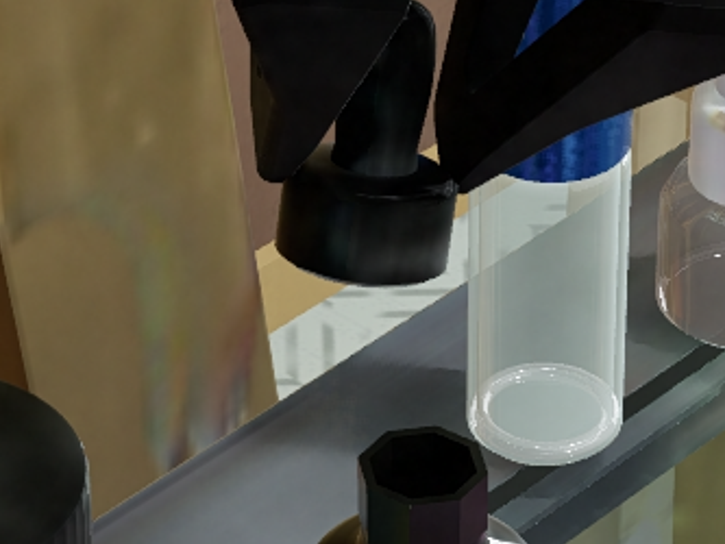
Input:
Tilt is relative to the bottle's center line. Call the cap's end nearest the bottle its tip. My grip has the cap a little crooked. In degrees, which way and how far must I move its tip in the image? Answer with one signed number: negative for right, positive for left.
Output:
-8°
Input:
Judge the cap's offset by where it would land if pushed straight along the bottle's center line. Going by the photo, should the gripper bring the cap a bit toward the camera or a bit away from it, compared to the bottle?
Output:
A bit toward the camera, 2 mm.
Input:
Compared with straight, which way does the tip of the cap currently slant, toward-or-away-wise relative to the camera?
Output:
Toward the camera
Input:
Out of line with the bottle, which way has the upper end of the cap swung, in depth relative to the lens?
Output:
Away from the lens
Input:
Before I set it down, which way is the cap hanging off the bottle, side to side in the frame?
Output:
Left
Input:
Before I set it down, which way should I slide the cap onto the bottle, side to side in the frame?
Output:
Right
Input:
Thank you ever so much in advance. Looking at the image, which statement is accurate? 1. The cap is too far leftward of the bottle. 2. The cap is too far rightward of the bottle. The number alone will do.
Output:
1
